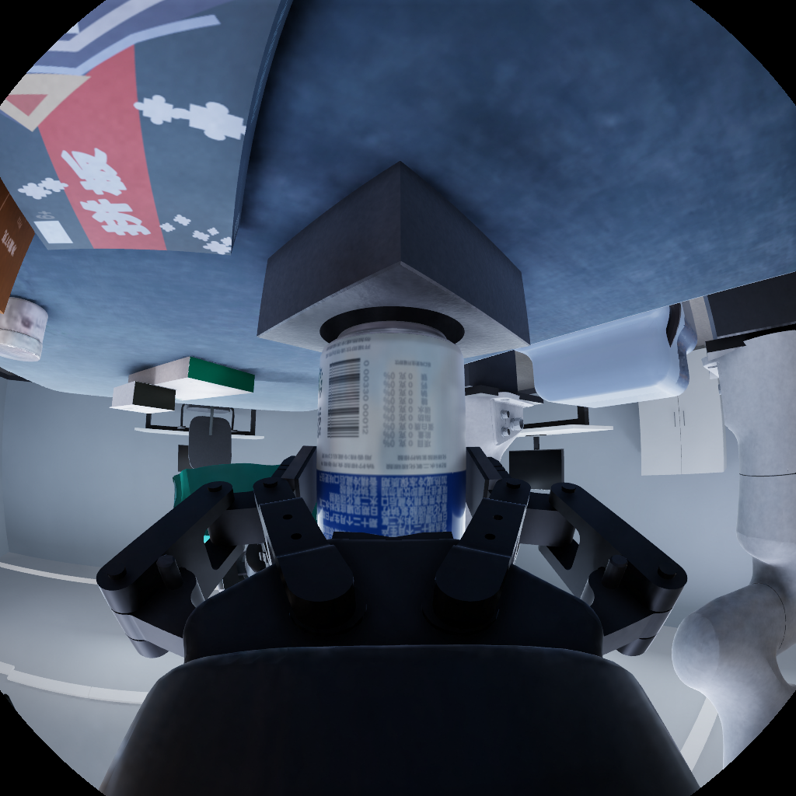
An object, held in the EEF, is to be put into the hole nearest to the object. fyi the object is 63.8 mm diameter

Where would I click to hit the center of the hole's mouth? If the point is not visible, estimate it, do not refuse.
[392, 335]

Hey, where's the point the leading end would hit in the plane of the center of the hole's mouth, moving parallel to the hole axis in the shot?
[391, 333]

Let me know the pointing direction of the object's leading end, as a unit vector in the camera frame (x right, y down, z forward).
[0.00, -0.99, 0.15]

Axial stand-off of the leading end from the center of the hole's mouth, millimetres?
3 mm

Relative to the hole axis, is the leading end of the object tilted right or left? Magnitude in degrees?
0 degrees

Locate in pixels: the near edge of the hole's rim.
[392, 306]

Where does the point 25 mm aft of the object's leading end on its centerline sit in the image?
[391, 394]

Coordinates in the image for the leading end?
[391, 339]

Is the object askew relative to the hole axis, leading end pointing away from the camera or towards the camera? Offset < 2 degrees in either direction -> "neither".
neither

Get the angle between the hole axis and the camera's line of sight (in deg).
71
